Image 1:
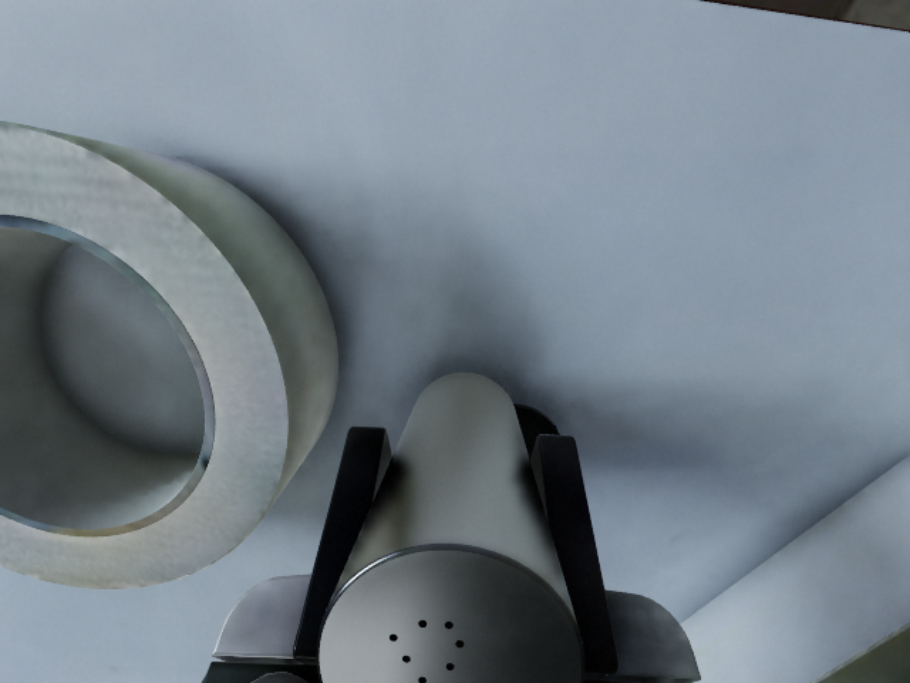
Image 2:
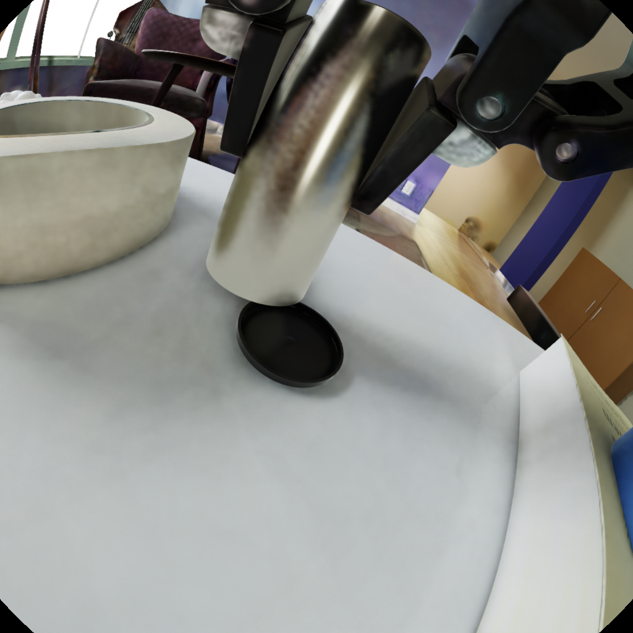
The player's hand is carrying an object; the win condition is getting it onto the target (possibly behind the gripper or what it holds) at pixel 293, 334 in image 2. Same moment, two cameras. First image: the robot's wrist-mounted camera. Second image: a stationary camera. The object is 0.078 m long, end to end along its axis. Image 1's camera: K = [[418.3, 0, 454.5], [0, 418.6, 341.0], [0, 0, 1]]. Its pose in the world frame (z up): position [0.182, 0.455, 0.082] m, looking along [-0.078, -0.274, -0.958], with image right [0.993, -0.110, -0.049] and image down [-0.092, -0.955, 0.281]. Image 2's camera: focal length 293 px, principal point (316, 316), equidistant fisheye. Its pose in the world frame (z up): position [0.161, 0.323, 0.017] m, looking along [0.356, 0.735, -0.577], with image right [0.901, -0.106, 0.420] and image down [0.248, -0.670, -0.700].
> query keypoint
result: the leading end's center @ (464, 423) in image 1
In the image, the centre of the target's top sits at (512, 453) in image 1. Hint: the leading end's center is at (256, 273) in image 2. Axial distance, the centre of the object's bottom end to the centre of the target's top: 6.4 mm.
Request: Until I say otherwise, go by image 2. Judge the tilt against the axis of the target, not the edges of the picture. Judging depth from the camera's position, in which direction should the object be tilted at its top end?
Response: Toward the camera's position
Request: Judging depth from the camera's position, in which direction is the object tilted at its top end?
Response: Away from the camera's position
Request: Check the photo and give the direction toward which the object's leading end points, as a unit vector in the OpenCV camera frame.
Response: [-0.42, 0.76, 0.49]
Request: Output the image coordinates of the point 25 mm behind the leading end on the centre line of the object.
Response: (288, 197)
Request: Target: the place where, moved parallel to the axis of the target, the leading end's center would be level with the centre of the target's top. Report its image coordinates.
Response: (250, 289)
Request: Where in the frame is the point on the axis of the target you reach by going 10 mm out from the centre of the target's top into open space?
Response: (307, 309)
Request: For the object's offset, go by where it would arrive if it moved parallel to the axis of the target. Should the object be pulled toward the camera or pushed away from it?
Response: pulled
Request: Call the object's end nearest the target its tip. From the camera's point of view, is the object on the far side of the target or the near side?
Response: The far side
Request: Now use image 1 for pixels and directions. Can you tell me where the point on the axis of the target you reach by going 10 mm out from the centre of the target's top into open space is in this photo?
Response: (514, 471)
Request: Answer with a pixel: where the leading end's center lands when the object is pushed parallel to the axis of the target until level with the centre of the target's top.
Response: (464, 414)
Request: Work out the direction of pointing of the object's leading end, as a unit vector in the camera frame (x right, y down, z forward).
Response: [0.04, -0.17, 0.98]
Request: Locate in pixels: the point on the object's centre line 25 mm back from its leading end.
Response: (461, 461)
